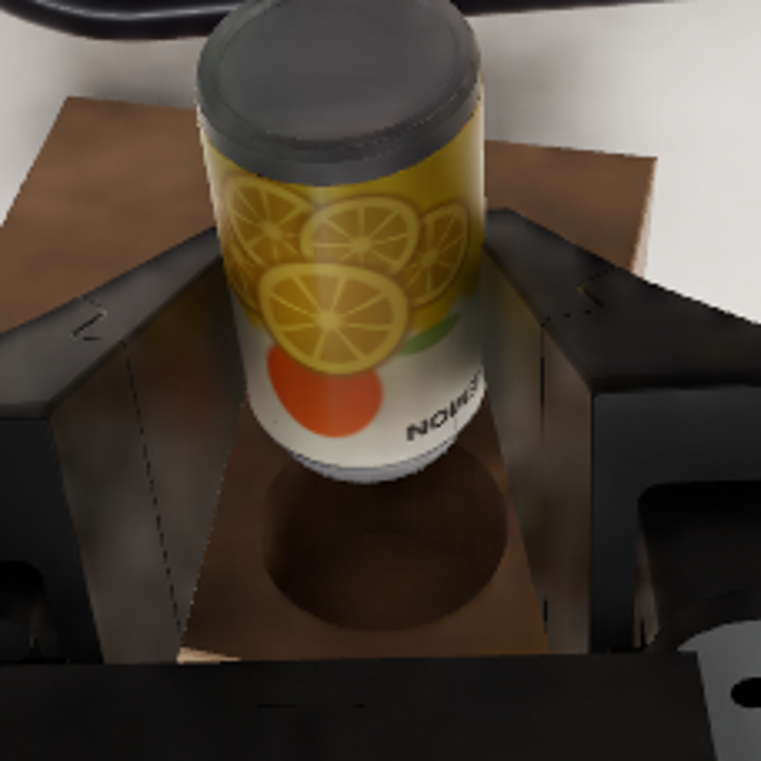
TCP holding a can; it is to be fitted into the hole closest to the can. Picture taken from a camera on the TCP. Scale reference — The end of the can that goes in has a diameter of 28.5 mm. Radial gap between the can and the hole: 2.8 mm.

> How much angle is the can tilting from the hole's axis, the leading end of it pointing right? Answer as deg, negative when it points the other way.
1
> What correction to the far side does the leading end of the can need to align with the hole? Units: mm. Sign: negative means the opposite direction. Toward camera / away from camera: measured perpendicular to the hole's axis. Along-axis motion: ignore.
3.8
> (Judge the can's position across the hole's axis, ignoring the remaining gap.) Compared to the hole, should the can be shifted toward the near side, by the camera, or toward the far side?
Toward the far side, 3.8 mm.
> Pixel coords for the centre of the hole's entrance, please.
(381, 524)
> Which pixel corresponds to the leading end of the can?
(369, 406)
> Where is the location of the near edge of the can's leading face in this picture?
(375, 485)
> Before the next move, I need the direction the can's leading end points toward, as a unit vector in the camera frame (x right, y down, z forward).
[0.15, 0.63, 0.76]
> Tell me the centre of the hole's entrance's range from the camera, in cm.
23.4 cm
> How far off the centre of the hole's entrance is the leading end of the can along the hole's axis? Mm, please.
29.6 mm
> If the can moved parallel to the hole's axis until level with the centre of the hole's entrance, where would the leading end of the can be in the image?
(380, 547)
